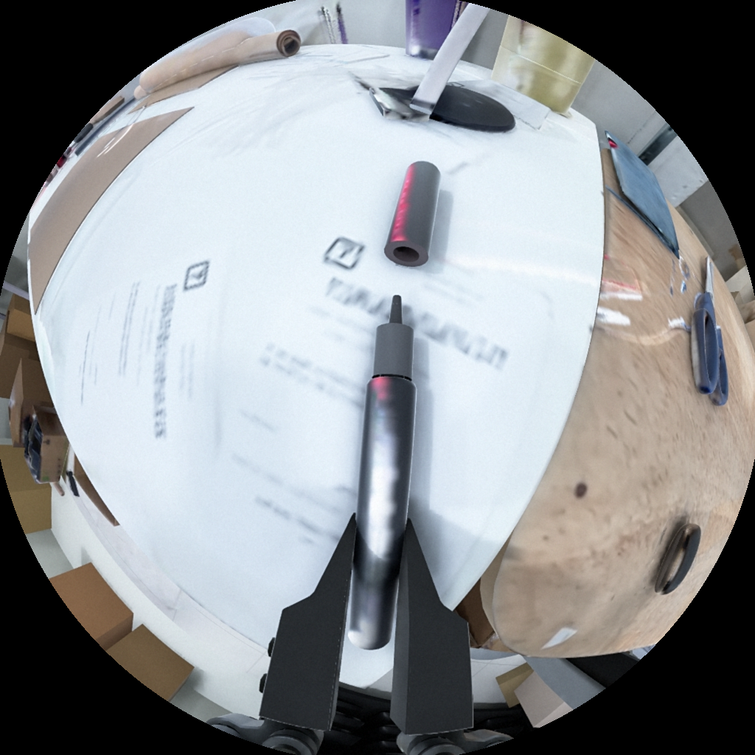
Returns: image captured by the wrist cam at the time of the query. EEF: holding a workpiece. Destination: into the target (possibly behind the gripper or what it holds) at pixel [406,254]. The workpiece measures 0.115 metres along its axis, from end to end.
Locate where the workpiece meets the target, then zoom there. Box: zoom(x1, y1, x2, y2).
zoom(310, 190, 520, 400)
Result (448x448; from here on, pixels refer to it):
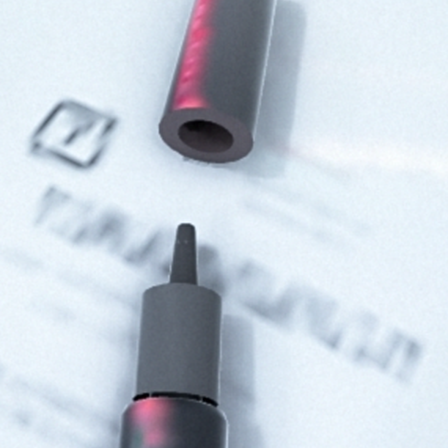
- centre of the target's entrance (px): (205, 136)
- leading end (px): (186, 226)
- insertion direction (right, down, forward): [0.21, -0.97, 0.13]
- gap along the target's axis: 15.6 mm
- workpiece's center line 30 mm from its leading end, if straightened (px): (143, 420)
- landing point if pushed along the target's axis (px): (204, 144)
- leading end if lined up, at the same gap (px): (187, 220)
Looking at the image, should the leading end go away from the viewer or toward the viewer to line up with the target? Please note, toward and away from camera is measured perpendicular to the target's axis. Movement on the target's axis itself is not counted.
toward
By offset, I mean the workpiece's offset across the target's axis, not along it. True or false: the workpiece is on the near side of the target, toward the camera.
False
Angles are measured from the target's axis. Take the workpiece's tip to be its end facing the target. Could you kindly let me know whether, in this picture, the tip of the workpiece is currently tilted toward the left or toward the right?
The tip is tilted toward the left.
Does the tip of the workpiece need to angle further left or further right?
Further right
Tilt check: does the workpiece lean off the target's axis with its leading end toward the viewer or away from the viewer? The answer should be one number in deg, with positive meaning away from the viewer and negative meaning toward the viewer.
6
